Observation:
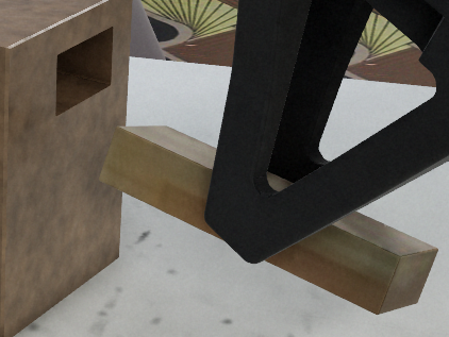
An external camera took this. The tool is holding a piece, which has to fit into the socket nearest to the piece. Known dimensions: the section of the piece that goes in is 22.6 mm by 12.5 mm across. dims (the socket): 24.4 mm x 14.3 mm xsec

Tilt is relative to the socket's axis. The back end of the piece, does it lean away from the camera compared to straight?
No
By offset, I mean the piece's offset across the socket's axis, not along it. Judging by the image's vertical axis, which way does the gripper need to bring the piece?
Up
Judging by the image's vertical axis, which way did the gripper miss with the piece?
Down
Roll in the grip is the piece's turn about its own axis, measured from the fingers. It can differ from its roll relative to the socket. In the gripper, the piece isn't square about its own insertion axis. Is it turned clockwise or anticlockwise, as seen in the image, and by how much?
clockwise, 5.8°
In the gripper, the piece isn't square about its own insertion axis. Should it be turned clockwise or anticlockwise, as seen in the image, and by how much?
anticlockwise, 5.8°
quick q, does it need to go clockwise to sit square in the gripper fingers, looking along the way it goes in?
no
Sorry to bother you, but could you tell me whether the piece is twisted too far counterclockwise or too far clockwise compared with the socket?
Clockwise
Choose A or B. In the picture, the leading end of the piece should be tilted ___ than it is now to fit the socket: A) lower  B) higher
A
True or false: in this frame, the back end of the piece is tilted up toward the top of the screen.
False
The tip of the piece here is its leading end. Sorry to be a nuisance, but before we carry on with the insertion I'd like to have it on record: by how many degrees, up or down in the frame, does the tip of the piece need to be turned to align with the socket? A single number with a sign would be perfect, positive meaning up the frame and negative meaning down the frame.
-9.1°
